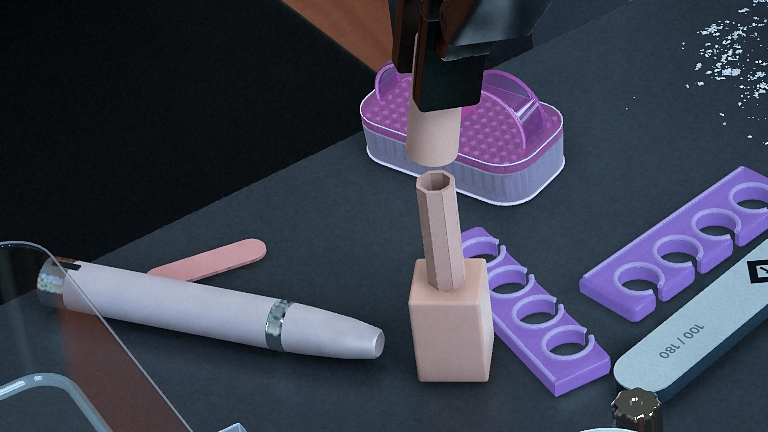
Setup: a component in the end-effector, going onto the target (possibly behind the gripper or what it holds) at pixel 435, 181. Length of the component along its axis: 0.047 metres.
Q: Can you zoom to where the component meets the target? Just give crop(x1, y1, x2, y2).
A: crop(380, 100, 510, 230)
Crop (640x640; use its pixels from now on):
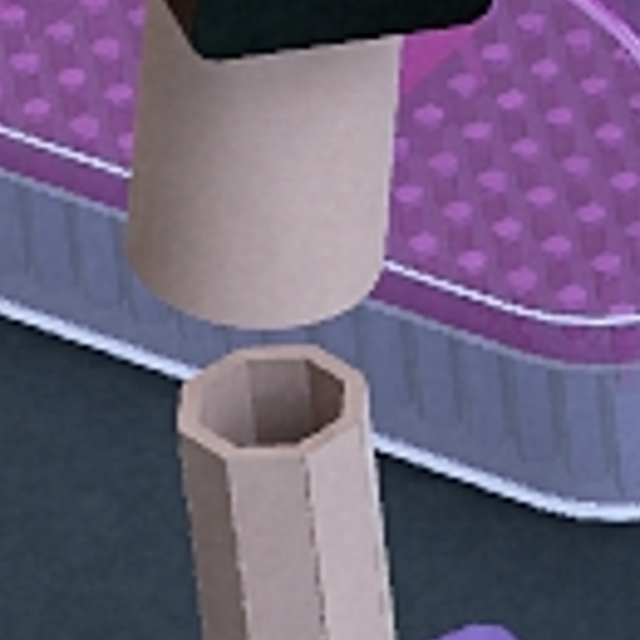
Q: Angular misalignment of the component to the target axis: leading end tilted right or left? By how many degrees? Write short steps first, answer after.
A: Leading end at (254, 248)
10 mm back along its center line: (264, 133)
If it were straight, that would be at (240, 131)
The difference has a component of 23.5 px right
At about 14.59 px/mm, that's 23.5 / 14.59 = 1.6 mm
Its upper end leans asin(1.6 / 10) = 9° that way, so its leading end points left
Answer: Left, 9 deg
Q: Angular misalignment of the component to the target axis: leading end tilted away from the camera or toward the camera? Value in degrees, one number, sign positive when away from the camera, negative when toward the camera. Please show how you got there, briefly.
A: If it were straight, the component would be seen about 54° from end-on
It's seen about 52° from end-on
Its upper end leans 54 - 52 = 2° toward the camera, so its leading end points away from the camera
Answer: 2
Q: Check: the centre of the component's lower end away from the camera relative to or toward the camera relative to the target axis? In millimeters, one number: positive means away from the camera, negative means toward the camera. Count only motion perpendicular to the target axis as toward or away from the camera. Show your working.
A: Leading end at (254, 248), target at (271, 402)
Gap along the axis ≈ 13.5 mm
Pushed straight on, it lands at (273, 403)
Its miss has a component of 1.1 px toward the camera
Scale that way ≈ 8.64 px/mm
Offset = 1.1 / 8.64 = 0.1 mm
Answer: -0.1
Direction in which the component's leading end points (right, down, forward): [-0.05, 0.77, 0.63]
